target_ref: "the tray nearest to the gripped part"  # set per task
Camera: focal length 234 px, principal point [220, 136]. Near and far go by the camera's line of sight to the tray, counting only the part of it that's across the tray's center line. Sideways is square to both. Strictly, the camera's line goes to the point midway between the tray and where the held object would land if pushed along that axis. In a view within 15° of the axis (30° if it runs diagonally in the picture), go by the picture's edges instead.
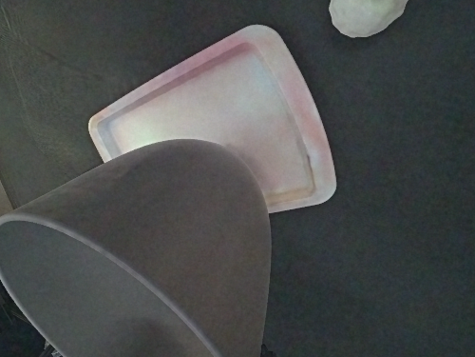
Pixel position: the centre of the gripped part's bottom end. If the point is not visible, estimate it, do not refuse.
[210, 184]
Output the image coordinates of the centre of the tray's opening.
[191, 155]
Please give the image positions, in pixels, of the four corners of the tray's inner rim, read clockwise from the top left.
[91, 125], [259, 33], [325, 195], [153, 225]
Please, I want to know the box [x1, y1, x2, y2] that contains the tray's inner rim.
[91, 33, 325, 225]
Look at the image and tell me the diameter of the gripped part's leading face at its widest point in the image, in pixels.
98 px
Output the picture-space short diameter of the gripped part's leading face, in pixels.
74 px
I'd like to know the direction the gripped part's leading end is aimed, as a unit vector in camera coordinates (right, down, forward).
[0.37, -0.38, 0.85]
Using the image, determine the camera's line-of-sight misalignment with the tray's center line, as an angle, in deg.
39°
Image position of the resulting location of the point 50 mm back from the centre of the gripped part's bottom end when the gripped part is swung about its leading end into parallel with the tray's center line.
[179, 230]
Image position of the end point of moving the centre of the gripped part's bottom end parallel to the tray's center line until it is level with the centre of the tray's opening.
[222, 167]
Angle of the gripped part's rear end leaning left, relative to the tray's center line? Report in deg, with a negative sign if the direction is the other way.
1
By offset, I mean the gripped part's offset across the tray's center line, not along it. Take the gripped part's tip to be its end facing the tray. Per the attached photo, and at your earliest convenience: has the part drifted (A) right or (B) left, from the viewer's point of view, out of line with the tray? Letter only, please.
A
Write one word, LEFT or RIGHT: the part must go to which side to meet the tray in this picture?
LEFT
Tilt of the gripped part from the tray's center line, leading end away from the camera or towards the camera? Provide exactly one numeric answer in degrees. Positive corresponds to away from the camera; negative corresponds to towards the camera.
-1
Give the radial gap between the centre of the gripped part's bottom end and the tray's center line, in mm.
31 mm
